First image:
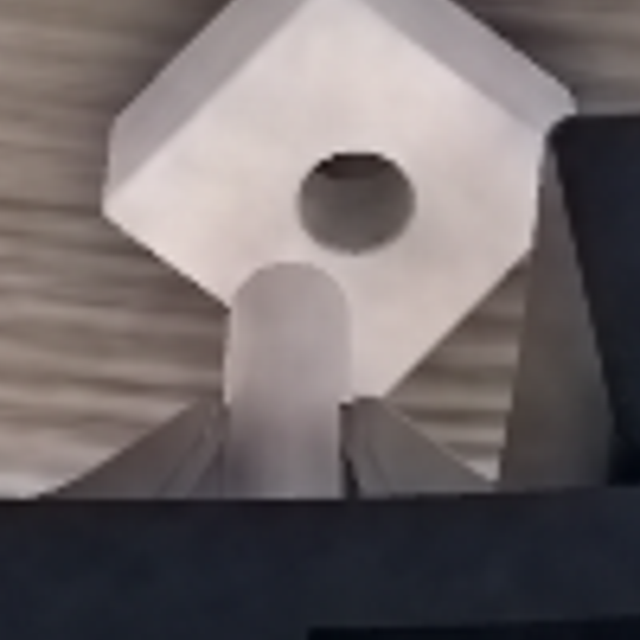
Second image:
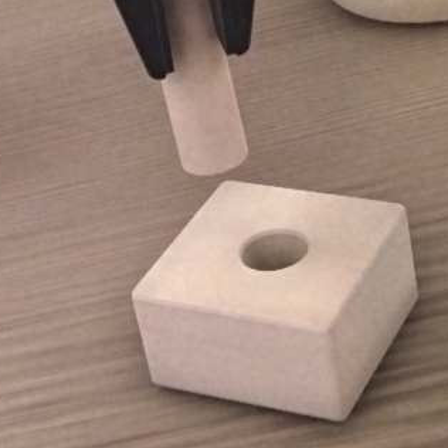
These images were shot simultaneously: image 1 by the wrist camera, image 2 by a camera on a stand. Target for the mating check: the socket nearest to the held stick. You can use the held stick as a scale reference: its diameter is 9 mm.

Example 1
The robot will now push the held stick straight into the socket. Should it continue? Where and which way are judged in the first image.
Not yet. Swing the held stick's tail end 6° to the far side, pivoting on its leading end. Move the held stick 6 mm right. Then slide it straight in.
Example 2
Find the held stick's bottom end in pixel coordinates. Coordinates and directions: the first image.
(289, 312)
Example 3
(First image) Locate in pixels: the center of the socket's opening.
(356, 205)
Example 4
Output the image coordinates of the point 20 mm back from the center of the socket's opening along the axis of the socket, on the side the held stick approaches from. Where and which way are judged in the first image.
(365, 332)
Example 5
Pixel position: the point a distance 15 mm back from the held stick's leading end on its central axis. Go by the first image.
(288, 401)
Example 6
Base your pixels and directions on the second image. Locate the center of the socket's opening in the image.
(273, 247)
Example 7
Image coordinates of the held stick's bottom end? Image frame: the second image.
(215, 160)
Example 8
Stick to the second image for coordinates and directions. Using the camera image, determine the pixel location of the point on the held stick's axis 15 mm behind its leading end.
(191, 59)
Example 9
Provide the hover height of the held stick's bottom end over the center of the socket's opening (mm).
17
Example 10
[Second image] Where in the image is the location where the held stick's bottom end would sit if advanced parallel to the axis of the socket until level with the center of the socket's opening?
(235, 259)
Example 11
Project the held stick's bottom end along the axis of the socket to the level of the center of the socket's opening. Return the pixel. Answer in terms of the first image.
(288, 208)
